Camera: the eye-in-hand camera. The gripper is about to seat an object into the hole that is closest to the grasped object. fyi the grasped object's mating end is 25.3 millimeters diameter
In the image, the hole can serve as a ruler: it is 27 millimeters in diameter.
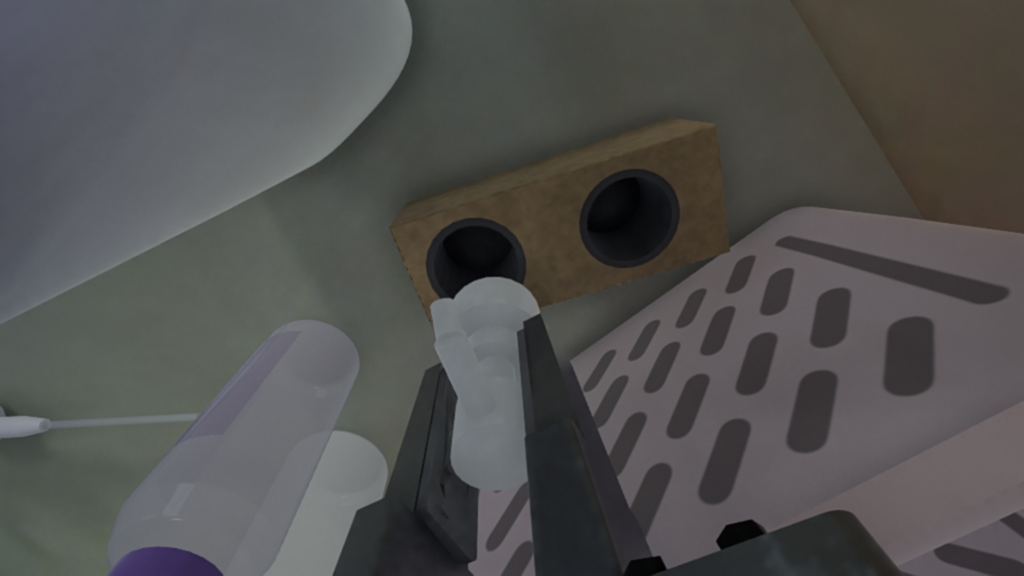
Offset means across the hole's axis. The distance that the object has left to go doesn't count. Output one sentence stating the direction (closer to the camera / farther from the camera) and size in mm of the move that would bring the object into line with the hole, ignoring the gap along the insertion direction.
Move it 6 mm closer to the camera.
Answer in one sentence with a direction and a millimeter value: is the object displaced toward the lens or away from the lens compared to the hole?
It is displaced 6 mm away from the lens.
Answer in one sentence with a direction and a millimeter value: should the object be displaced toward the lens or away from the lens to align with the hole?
It should be displaced 6 mm toward the lens.
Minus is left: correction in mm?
-5 mm
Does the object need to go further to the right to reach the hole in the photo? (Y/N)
N
